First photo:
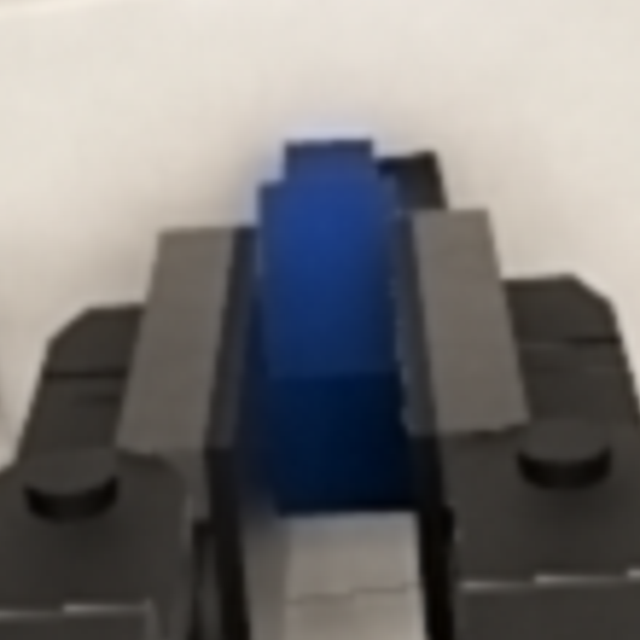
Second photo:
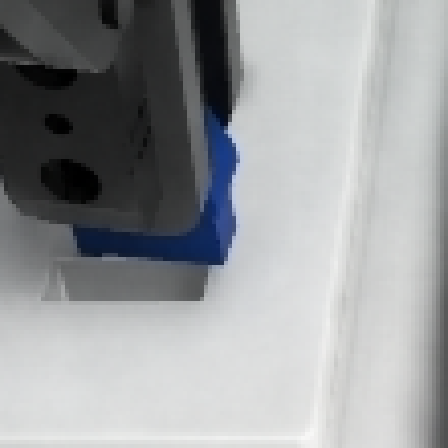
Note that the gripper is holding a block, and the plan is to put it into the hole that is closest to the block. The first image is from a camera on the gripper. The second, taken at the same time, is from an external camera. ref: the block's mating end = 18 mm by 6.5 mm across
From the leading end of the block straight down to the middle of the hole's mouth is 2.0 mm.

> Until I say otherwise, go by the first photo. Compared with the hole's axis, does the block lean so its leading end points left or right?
left

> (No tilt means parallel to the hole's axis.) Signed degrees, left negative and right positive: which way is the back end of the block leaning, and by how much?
+3.6°

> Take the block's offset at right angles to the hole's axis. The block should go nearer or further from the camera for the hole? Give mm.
Further, 2.2 mm.

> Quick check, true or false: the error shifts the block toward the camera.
True

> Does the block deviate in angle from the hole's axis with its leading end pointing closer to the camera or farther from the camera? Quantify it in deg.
1.5 deg farther

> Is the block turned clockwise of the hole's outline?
Yes.

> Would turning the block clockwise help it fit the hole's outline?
No.

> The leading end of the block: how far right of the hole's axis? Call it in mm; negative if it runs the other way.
-5.4

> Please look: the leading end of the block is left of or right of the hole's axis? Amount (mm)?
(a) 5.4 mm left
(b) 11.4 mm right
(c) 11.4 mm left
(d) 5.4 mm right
a

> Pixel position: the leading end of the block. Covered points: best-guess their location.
(336, 258)

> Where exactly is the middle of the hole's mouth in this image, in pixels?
(409, 282)

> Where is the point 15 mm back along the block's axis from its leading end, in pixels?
(337, 359)

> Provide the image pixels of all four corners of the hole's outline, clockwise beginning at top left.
(333, 165), (436, 151), (484, 399), (382, 411)

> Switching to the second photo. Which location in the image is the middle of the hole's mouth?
(125, 278)

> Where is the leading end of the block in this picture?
(158, 239)

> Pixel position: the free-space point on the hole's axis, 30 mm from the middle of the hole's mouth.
(70, 75)

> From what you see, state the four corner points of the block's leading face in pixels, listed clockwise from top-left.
(94, 213), (237, 225), (224, 265), (79, 252)

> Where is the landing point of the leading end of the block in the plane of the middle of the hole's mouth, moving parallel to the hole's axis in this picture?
(161, 251)

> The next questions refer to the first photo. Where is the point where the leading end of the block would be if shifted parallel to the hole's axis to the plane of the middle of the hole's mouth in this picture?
(337, 245)

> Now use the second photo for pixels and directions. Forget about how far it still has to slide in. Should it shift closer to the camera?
Yes

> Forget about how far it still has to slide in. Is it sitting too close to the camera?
No
